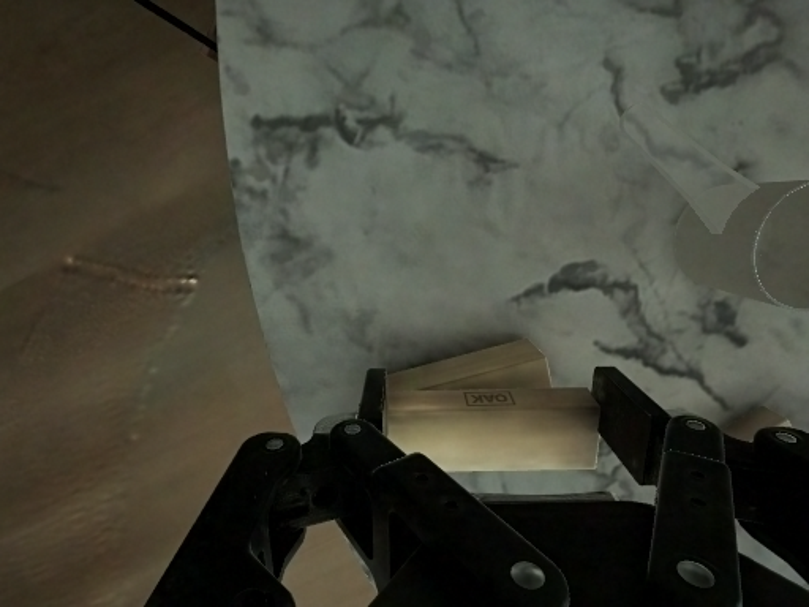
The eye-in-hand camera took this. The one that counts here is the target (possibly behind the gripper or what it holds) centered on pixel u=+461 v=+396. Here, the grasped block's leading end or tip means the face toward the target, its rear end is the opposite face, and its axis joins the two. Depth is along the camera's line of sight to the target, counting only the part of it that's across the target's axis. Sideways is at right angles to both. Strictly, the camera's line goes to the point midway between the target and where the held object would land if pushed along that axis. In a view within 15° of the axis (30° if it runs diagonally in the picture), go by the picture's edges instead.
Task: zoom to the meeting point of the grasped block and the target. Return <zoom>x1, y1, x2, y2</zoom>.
<zoom>300, 200, 700, 600</zoom>
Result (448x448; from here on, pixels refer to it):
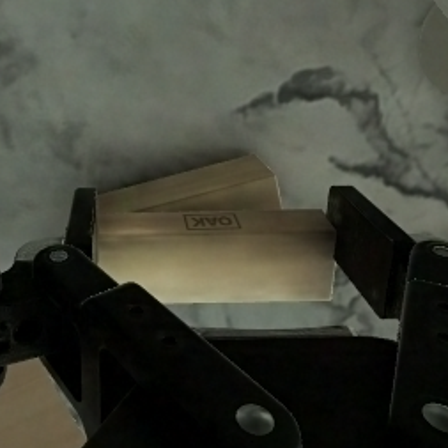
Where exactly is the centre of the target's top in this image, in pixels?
(180, 219)
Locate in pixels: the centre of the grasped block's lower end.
(206, 243)
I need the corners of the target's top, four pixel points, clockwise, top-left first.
(75, 226), (276, 173), (284, 211), (86, 263)
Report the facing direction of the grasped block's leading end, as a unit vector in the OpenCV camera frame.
[-0.01, -0.31, 0.95]
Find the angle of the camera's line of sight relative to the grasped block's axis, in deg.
33 degrees
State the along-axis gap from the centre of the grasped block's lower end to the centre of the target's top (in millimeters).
15 mm
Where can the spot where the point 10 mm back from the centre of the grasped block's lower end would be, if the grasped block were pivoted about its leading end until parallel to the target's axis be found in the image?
(213, 258)
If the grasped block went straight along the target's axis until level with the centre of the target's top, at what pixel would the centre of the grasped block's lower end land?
(196, 224)
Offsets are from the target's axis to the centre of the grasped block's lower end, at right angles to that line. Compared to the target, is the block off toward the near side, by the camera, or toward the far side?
Toward the far side, 5 mm.
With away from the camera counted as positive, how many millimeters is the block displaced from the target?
5 mm
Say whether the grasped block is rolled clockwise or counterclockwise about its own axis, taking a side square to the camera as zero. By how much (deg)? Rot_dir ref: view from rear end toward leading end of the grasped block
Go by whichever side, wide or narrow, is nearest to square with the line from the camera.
Clockwise, 17 degrees
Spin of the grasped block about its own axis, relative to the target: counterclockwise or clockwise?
Clockwise
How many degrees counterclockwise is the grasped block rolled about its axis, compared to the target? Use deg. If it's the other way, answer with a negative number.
-13
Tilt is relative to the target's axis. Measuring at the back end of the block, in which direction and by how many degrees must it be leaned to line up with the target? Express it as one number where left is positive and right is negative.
-5°
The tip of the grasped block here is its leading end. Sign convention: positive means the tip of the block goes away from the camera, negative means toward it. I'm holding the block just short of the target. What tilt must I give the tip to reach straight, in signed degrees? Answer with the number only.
3
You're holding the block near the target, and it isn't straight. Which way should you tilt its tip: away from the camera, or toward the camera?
away
